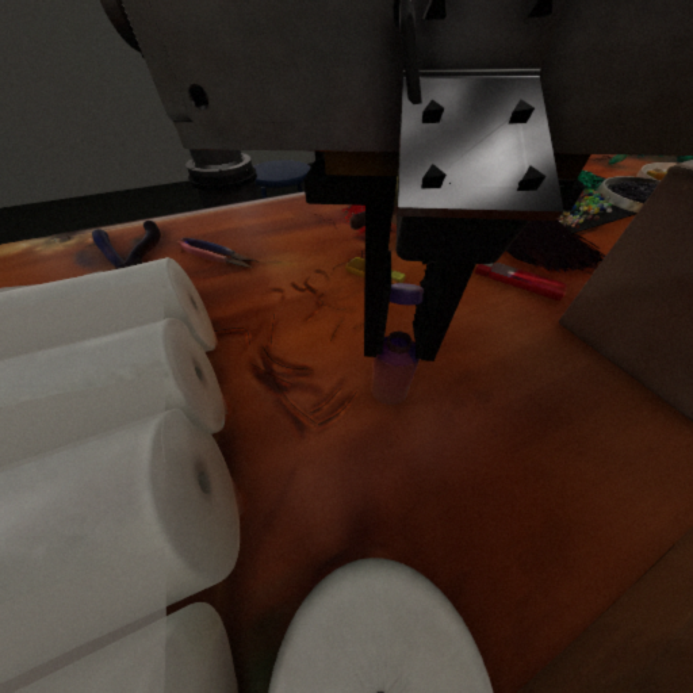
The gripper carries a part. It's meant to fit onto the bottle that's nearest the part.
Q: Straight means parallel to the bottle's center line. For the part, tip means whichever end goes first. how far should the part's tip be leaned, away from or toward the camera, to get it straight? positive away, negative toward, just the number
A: +22°

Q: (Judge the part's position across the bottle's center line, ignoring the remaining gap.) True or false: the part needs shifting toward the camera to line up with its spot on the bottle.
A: True

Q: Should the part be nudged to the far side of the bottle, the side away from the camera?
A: No

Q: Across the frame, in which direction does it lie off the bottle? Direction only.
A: left

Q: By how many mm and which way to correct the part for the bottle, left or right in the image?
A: 2.0 mm right

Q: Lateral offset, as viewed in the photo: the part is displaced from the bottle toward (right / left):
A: Left
